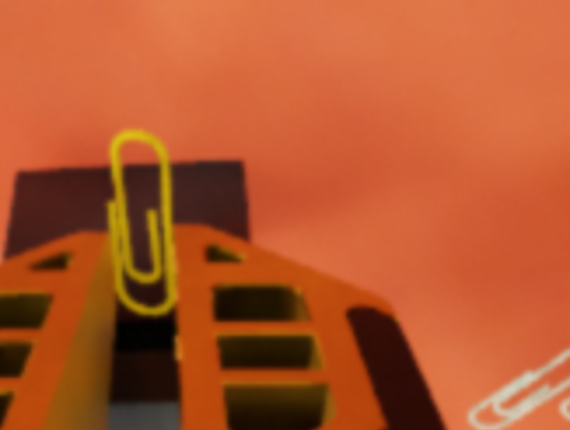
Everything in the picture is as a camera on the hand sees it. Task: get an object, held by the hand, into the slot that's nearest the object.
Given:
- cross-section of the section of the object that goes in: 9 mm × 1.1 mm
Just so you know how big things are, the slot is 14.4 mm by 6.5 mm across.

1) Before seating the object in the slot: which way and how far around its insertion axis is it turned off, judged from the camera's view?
clockwise 15°

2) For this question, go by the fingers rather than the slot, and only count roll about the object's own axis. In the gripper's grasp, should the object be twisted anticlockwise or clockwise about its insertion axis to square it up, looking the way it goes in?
Anticlockwise

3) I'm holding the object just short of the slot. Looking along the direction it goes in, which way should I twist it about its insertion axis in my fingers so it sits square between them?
Counterclockwise
